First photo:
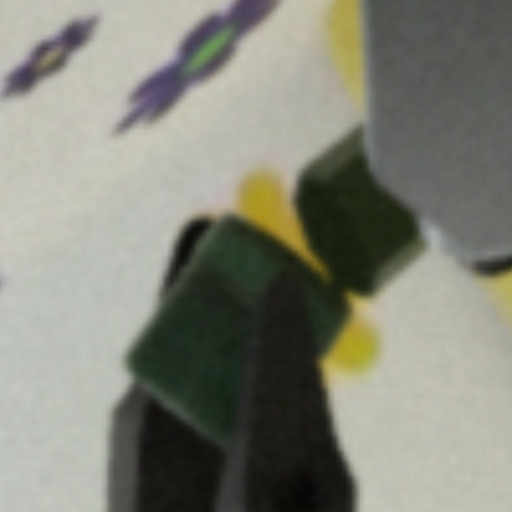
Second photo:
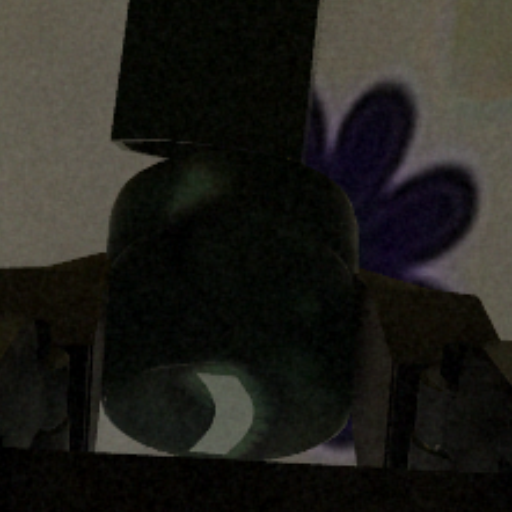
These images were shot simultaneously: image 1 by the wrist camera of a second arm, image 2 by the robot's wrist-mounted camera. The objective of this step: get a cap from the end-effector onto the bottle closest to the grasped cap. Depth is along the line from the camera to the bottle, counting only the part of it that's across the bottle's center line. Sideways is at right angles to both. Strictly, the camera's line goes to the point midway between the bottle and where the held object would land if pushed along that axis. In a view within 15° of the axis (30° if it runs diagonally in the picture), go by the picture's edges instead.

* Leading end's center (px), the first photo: [293, 254]
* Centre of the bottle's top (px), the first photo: [333, 234]
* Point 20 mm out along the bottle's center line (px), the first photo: [241, 309]
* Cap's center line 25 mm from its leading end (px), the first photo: [199, 394]
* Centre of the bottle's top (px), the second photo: [209, 155]
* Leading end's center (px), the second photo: [234, 209]
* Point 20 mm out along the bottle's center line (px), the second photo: [190, 310]
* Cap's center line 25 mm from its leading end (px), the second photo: [226, 387]
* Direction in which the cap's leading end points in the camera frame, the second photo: [0.03, -0.80, 0.60]
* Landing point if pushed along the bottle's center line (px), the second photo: [240, 159]
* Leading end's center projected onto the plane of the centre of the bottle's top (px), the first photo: [322, 231]
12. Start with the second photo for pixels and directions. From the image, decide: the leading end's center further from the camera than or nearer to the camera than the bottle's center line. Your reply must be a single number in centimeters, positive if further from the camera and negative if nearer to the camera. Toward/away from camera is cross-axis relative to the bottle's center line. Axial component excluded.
-0.04
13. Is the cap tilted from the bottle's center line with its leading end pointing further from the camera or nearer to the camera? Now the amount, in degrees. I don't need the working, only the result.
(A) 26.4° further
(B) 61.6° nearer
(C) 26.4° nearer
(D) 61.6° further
A
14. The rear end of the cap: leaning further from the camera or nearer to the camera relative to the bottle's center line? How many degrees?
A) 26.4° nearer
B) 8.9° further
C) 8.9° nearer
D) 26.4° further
A
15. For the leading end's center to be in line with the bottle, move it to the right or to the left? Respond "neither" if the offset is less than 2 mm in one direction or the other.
Left
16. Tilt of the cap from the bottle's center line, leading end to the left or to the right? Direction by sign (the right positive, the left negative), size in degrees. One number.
-3.6
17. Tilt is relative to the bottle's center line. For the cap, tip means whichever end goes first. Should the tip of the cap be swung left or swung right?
It should be swung right.
